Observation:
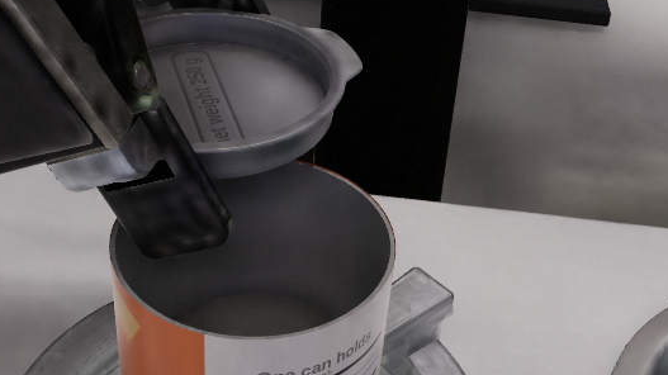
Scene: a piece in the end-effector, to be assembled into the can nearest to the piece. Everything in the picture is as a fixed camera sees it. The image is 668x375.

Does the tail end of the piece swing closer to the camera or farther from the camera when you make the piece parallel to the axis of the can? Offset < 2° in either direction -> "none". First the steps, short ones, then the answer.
Lower end at (208, 105)
10 mm back along its center line: (207, 70)
If it were straight, that would be at (208, 70)
The difference has a component of 0.3 px farther from the camera
At about 2.22 px/mm, that's 0.3 / 2.22 = 0.1 mm
Its tail end leans asin(0.1 / 10) = 1° that way, so its lower end points closer to the camera
=> none
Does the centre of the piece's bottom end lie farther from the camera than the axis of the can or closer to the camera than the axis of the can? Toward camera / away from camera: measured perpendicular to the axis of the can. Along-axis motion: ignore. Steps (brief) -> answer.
Lower end at (208, 105), can at (256, 239)
Gap along the axis ≈ 14.4 mm
Pushed straight in, it lands at (209, 153)
Its miss has a component of 85.3 px farther from the camera
Scale that way ≈ 2.57 px/mm
Offset = 85.3 / 2.57 = 33.2 mm
=> Farther
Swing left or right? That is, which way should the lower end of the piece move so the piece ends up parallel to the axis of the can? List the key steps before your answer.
Lower end at (208, 105)
10 mm back along its center line: (207, 70)
If it were straight, that would be at (208, 70)
The difference has a component of 1.2 px left
At about 4.31 px/mm, that's 1.2 / 4.31 = 0.3 mm
Its tail end leans asin(0.3 / 10) = 2° that way, so its lower end points right
=> Left
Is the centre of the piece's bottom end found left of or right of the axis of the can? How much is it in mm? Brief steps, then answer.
Lower end at (208, 105), can at (256, 239)
Gap along the axis ≈ 14.4 mm
Pushed straight in, it lands at (209, 153)
Its miss has a component of 47.3 px left
Scale that way ≈ 4.24 px/mm
Offset = 47.3 / 4.24 = 11.2 mm
=> 11.2 mm left
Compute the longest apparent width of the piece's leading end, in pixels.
255
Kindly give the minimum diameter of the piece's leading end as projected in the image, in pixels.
135
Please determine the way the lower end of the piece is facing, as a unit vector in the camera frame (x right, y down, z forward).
[-0.10, 0.79, 0.60]
